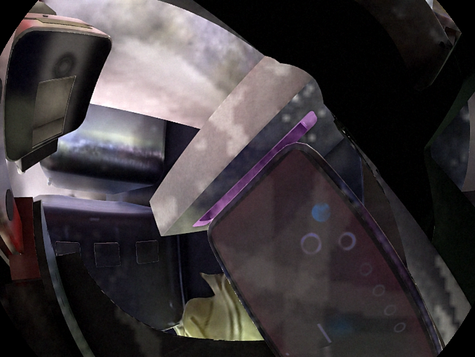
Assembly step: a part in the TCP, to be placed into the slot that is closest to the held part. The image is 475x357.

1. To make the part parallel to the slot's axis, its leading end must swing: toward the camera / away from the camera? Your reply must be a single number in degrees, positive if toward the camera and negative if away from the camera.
4
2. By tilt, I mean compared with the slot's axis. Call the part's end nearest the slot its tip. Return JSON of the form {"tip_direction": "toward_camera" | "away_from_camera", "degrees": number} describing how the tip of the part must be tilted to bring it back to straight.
{"tip_direction": "toward_camera", "degrees": 4}
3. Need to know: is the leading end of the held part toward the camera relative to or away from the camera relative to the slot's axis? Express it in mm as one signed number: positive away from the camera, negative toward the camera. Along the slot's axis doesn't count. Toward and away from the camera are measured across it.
4
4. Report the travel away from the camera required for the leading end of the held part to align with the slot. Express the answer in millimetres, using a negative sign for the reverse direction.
-4
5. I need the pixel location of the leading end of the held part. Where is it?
[246, 188]
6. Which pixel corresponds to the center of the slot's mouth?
[248, 179]
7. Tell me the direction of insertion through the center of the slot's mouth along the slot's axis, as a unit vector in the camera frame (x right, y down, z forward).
[-0.48, -0.76, 0.43]
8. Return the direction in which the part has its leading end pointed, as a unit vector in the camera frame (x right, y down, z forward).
[-0.47, -0.73, 0.49]
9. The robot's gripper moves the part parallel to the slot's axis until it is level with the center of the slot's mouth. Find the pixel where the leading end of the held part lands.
[244, 185]
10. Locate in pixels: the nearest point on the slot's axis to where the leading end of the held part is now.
[250, 182]
